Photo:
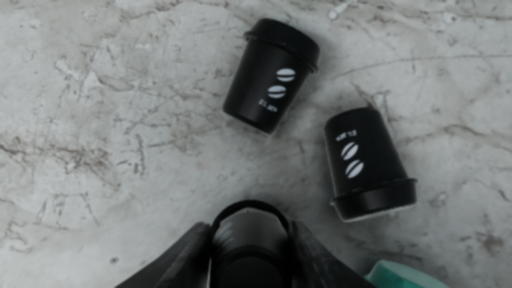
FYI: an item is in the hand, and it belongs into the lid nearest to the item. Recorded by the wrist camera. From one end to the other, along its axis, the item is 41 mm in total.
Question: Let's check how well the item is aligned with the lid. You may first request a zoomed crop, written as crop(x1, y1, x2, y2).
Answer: crop(160, 148, 300, 288)
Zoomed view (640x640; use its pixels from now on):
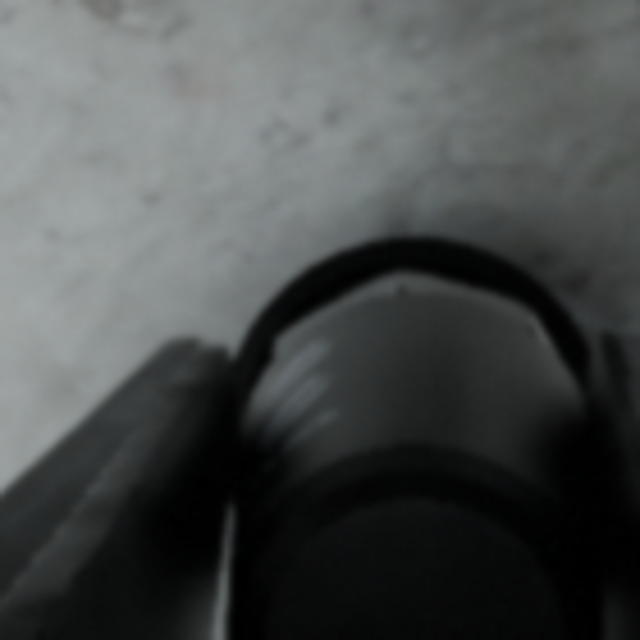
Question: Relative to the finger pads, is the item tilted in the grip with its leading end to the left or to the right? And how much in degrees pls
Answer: Left, 1°
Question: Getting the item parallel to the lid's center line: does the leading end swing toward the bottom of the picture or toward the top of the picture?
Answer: Down
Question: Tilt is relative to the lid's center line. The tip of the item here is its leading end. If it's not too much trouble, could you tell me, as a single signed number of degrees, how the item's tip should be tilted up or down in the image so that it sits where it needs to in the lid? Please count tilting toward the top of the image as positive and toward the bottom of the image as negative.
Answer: -12°
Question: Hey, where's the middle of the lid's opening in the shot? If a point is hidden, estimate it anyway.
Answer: (415, 434)
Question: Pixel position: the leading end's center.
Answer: (418, 438)
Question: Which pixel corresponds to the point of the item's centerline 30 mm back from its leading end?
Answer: (416, 576)
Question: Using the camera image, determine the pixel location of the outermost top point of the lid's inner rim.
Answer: (415, 257)
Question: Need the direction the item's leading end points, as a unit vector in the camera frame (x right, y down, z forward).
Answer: [-0.01, -0.08, 1.00]
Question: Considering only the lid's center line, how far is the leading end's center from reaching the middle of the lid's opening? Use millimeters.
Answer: Unclear when looking along the axis: probably 5 to 23 mm. A look from the side would settle it.
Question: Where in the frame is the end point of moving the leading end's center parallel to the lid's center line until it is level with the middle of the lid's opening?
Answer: (418, 428)
